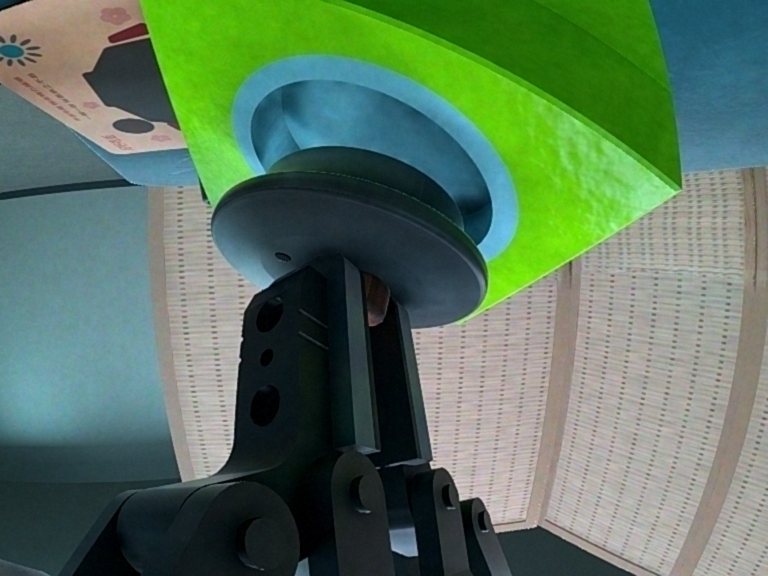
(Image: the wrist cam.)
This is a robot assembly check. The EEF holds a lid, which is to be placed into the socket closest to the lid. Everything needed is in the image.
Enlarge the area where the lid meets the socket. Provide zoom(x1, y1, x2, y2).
zoom(210, 0, 670, 460)
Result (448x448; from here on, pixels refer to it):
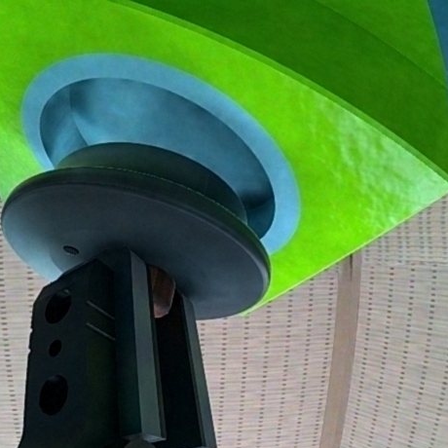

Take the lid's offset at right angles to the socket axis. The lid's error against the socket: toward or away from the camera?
Away

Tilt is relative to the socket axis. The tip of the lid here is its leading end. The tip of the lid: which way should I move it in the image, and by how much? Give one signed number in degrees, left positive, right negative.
-10°

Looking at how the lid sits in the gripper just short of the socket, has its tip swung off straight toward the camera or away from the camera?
Its tip has swung 6° away from the camera.

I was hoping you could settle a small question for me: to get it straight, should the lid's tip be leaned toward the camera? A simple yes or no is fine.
Yes

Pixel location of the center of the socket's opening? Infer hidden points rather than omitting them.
(149, 181)

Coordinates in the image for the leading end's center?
(145, 212)

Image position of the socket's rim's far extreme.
(125, 227)

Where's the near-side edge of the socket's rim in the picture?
(191, 101)

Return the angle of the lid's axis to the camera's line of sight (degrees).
58°

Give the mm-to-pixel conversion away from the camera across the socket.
2.1

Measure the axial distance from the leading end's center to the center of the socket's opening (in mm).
7.0 mm

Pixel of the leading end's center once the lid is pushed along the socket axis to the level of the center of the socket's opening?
(157, 190)

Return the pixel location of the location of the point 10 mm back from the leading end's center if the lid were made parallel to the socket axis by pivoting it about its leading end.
(128, 246)
